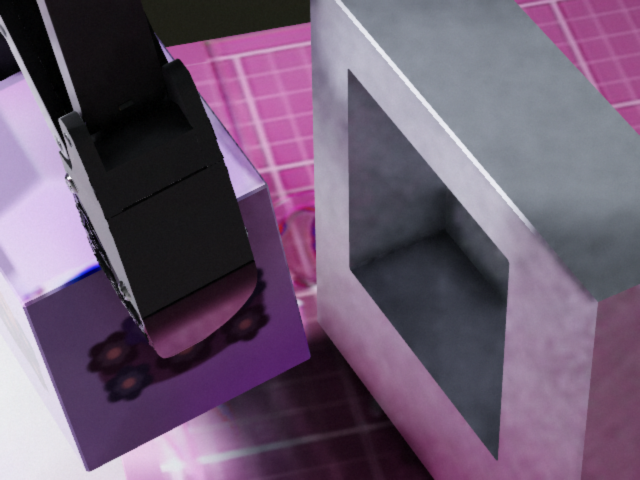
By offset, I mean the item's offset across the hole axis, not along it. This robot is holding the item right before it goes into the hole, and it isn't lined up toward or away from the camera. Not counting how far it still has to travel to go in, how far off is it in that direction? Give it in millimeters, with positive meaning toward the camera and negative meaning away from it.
-17.0 mm
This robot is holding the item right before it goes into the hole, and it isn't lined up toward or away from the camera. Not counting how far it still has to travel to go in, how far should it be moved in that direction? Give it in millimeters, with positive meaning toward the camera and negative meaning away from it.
+17.0 mm
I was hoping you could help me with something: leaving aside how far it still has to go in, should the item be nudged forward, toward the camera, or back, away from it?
forward
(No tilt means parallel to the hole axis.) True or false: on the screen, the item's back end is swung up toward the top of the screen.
False
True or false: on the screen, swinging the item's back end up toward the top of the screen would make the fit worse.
False
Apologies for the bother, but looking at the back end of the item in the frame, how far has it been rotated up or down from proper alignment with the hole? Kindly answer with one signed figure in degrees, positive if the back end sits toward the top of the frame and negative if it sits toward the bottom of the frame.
-6°
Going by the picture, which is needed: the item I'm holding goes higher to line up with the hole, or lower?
lower
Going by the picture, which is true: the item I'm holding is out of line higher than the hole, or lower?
higher
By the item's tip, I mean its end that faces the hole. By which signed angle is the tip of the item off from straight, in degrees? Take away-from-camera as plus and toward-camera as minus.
-6°
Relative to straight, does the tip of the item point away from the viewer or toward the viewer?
toward
